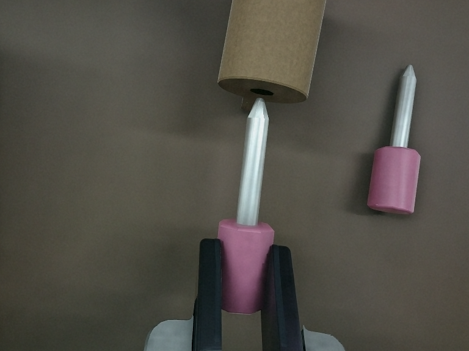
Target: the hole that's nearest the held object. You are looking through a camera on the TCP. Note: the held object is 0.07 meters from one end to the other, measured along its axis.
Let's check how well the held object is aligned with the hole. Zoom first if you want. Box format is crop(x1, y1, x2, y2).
crop(200, 80, 320, 200)
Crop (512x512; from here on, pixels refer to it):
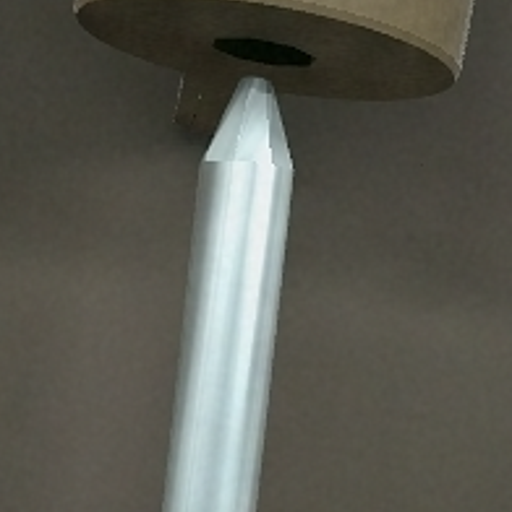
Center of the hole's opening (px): x=263, y=52
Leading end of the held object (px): x=255, y=78
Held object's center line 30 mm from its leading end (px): x=214, y=458
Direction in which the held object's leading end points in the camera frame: [0.11, -0.99, -0.04]
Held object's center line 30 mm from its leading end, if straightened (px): x=185, y=454
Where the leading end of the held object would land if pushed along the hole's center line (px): x=261, y=50
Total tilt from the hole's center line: 4.4°
